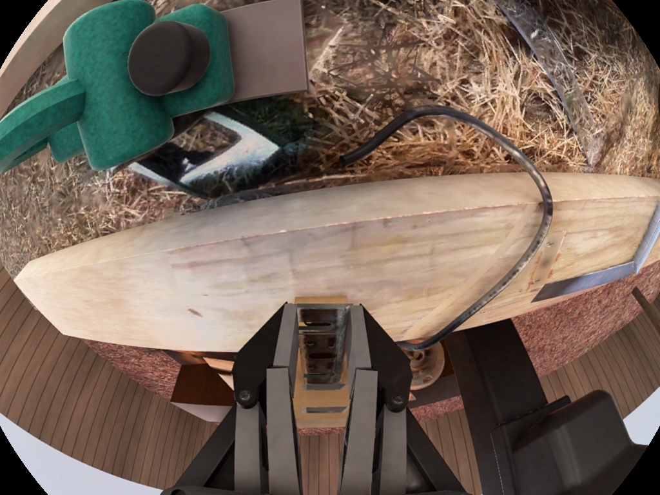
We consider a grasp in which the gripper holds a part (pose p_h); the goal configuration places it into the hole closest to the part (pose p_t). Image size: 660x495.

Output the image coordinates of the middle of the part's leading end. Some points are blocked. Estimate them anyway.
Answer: (323, 382)
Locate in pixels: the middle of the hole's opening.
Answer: (326, 387)
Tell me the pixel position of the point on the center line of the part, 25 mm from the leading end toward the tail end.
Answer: (323, 365)
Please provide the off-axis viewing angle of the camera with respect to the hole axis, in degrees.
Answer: 22
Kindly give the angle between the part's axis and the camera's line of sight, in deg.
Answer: 26
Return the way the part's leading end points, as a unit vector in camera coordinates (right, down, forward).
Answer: [-0.03, 0.83, 0.56]
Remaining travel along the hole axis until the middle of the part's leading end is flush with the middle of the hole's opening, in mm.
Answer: 1.3 mm
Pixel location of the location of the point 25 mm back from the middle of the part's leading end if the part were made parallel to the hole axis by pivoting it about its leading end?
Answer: (321, 367)
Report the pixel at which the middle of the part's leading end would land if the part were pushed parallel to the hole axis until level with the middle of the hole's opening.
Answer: (323, 383)
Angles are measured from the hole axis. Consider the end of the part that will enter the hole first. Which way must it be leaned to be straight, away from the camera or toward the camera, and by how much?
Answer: Away from the camera, 3°
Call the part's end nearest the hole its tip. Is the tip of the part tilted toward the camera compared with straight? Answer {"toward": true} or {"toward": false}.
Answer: {"toward": true}
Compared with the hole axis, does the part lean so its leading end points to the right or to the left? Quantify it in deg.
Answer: 3 deg left
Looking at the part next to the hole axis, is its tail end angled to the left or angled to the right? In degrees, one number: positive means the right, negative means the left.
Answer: +3
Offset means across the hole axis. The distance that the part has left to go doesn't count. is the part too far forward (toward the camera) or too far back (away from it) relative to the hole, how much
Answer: too far back, 3.2 mm
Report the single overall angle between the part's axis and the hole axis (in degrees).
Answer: 5
